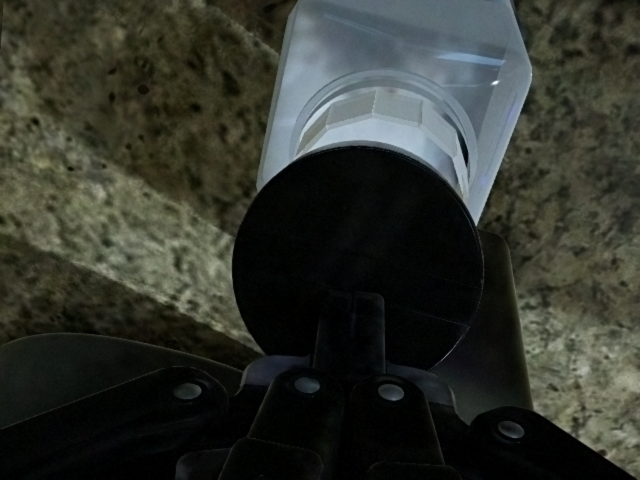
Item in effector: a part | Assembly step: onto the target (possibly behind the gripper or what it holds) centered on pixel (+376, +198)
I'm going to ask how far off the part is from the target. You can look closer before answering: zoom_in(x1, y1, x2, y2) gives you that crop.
zoom_in(180, 0, 560, 380)
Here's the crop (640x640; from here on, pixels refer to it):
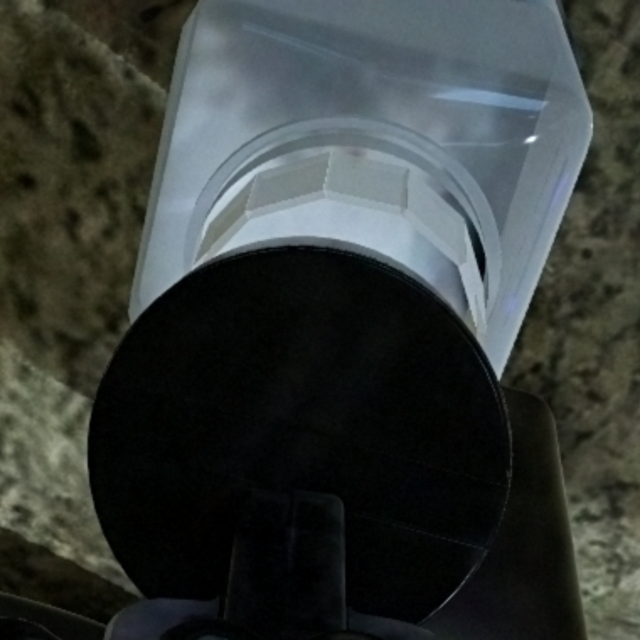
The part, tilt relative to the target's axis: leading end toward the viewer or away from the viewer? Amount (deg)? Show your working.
Leading end at (300, 428)
20 mm back along its center line: (295, 460)
If it were straight, that would be at (287, 508)
The difference has a component of 43.8 px toward the viewer
At about 6.3 px/mm, that's 43.8 / 6.3 = 7.0 mm
Its back end leans asin(7.0 / 20) = 20° that way, so its leading end points away from the viewer
Answer: away, 20°
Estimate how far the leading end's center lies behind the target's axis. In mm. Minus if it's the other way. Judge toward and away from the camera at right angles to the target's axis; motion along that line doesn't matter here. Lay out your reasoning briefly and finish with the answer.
Leading end at (300, 428), target at (330, 334)
Gap along the axis ≈ 26.3 mm
Pushed straight on, it lands at (315, 342)
Its miss has a component of 10.6 px away from the viewer
Scale that way ≈ 5.46 px/mm
Offset = 10.6 / 5.46 = 1.9 mm
Answer: 1.9
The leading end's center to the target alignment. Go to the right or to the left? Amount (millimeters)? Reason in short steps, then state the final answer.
Leading end at (300, 428), target at (330, 334)
Gap along the axis ≈ 26.3 mm
Pushed straight on, it lands at (315, 342)
Its miss has a component of 13.7 px to the left
Scale that way ≈ 6.2 px/mm
Offset = 13.7 / 6.2 = 2.2 mm
Answer: right, 2.2 mm
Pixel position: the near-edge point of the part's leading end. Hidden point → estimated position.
(330, 237)
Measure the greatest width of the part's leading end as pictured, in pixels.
381 px
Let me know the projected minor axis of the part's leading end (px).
372 px
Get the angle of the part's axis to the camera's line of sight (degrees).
12°
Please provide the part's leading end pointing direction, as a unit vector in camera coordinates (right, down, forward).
[0.08, -0.19, 0.98]
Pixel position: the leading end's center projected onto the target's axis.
(317, 419)
